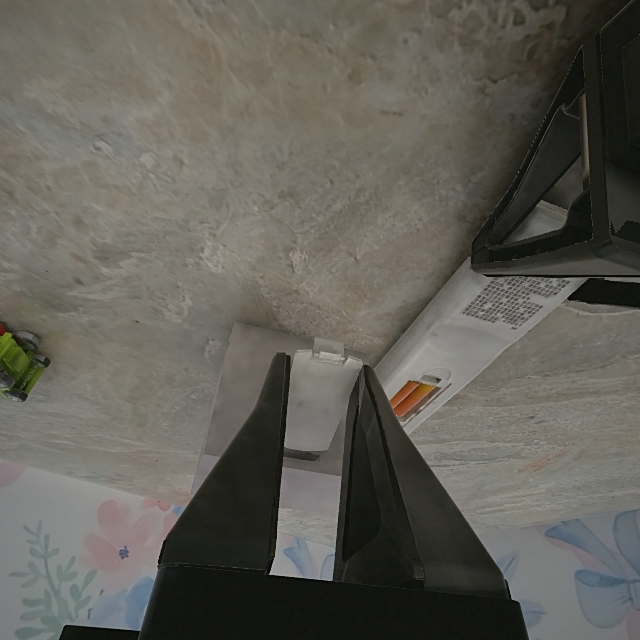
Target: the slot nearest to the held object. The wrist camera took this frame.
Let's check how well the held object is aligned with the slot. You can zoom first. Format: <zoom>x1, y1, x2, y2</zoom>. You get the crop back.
<zoom>240, 310, 420, 490</zoom>
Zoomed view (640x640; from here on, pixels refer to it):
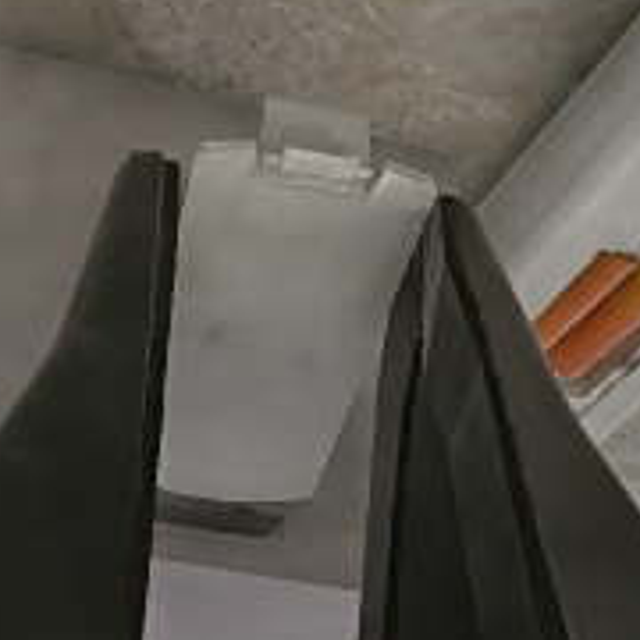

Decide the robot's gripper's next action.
Swing the held object's rear end 7° right and 9° toward the bottom of the picture, pivoting on its leading end. Move the held object 1.6 mm toward the top of the picture. Then push it straight in.
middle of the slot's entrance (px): [192, 512]
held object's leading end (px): [213, 490]
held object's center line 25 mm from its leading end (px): [250, 375]
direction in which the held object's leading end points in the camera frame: [-0.20, 0.74, 0.64]
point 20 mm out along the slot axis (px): [237, 453]
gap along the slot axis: 11.8 mm
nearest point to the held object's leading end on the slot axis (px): [218, 478]
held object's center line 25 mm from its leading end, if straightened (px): [278, 408]
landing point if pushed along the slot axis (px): [187, 523]
